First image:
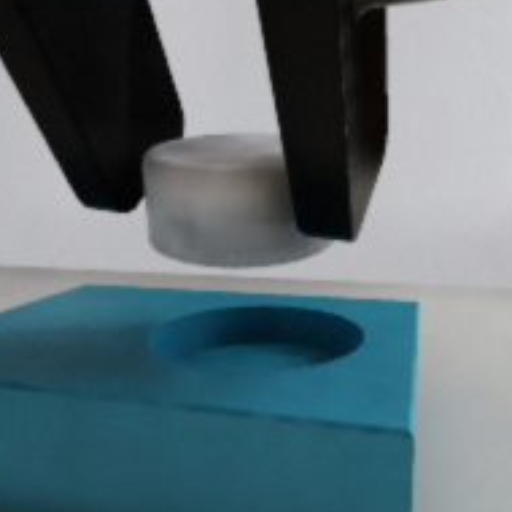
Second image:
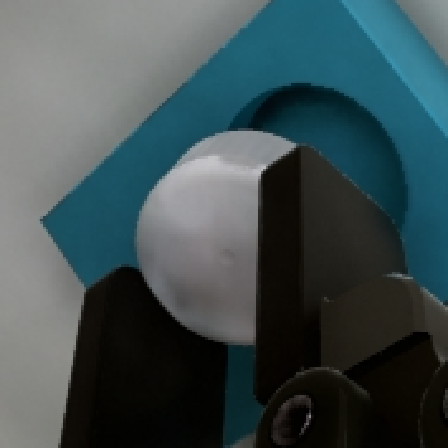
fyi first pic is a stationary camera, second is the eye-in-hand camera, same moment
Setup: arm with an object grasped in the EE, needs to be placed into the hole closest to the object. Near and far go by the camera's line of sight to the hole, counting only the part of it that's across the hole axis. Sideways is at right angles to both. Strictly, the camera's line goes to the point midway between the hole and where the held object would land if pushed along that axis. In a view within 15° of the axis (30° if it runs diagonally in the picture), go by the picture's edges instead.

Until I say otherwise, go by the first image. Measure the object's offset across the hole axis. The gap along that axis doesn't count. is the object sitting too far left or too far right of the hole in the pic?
too far left
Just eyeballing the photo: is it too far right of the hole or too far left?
It's too far left.
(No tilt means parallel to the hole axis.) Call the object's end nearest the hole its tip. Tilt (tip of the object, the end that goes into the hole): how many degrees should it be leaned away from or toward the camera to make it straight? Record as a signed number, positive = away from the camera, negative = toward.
-14°
